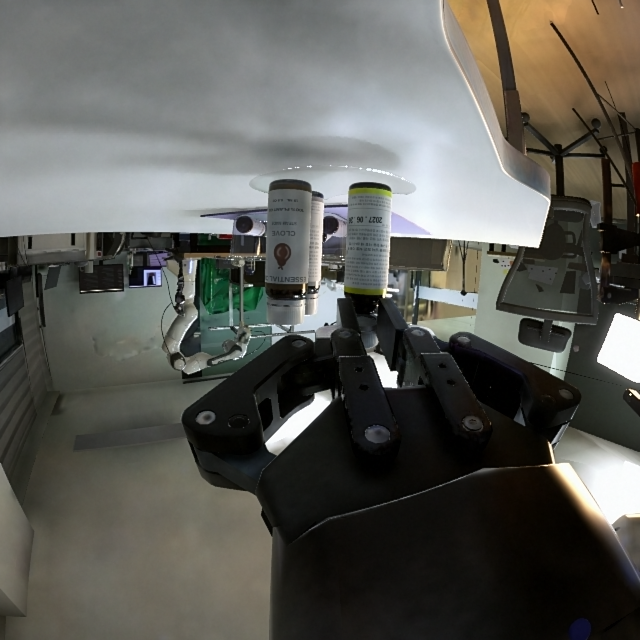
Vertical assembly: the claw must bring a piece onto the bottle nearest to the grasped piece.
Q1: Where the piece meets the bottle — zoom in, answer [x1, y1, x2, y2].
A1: [300, 290, 400, 390]
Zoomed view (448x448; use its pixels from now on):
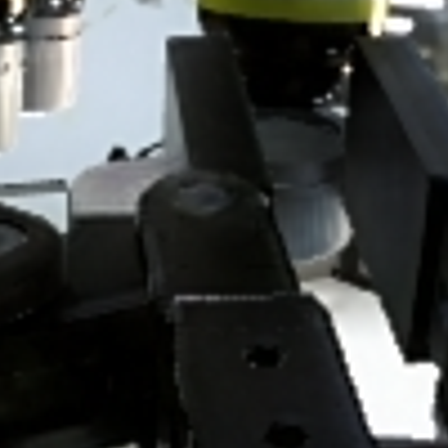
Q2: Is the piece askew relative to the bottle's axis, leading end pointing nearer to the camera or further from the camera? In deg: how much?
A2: Nearer, 11 degrees
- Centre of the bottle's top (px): [286, 97]
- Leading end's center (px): [276, 128]
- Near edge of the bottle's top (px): [286, 109]
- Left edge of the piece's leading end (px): [189, 122]
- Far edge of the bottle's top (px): [287, 87]
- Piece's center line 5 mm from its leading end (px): [273, 165]
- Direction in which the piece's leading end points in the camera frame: [0.01, -0.93, -0.38]
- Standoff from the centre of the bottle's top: 3.8 mm
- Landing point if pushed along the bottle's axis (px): [278, 98]
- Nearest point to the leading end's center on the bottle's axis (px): [284, 127]
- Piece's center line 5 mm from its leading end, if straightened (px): [273, 167]
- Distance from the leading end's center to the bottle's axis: 1.5 mm
